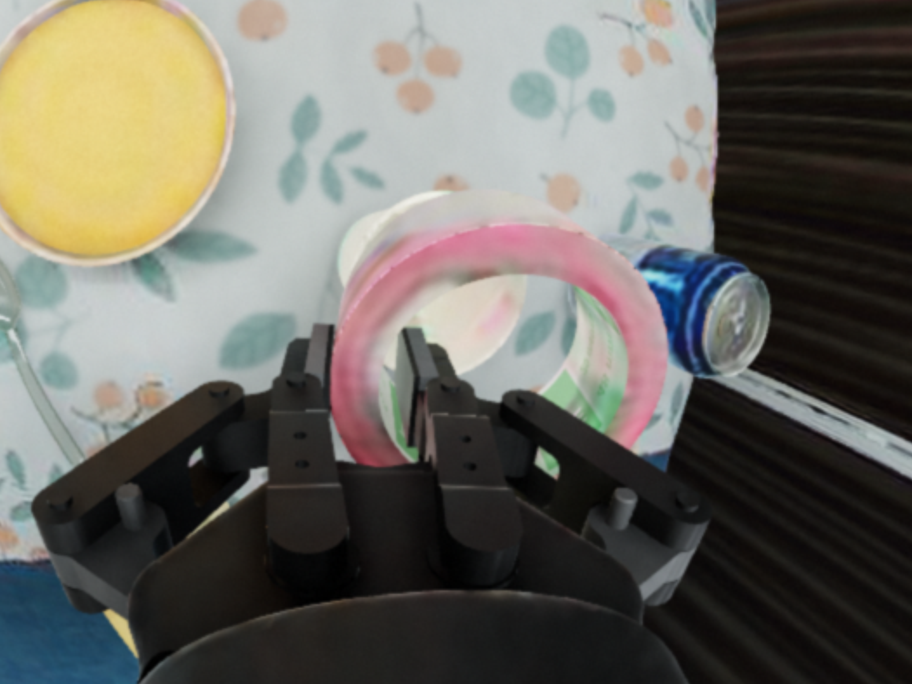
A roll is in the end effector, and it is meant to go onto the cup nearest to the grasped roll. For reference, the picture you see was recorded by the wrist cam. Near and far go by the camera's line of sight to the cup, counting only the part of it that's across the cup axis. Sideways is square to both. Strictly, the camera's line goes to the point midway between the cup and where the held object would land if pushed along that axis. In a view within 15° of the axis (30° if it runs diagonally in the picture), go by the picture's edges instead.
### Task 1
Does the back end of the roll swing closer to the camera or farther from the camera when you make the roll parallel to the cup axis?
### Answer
Farther

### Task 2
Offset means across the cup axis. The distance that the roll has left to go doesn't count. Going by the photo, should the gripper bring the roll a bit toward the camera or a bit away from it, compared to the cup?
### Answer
A bit toward the camera, 10.6 mm.

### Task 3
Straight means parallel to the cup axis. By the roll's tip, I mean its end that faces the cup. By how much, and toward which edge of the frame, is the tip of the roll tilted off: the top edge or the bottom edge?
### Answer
15.3° toward the top edge

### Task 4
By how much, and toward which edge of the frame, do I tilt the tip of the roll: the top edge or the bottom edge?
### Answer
15.3° toward the bottom edge

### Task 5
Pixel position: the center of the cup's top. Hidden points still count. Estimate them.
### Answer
[444, 287]

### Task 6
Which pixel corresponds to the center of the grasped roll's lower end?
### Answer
[479, 330]

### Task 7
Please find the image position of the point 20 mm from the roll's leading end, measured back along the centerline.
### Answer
[491, 356]

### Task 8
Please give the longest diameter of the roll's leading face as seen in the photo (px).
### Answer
280

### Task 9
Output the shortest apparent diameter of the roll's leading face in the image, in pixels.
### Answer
250

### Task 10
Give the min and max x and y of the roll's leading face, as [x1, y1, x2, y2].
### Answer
[338, 189, 611, 445]

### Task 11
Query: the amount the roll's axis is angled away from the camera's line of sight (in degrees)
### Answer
28.2

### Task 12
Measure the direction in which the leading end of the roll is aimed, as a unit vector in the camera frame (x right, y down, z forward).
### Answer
[-0.11, -0.45, 0.89]

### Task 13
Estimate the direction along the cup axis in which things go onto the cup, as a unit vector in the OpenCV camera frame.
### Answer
[-0.35, -0.28, 0.89]

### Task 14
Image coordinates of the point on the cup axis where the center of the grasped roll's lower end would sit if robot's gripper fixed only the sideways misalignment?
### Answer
[468, 299]

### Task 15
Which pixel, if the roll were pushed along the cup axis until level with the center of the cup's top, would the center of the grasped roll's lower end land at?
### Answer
[455, 316]

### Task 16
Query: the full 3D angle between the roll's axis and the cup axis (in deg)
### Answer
17.0
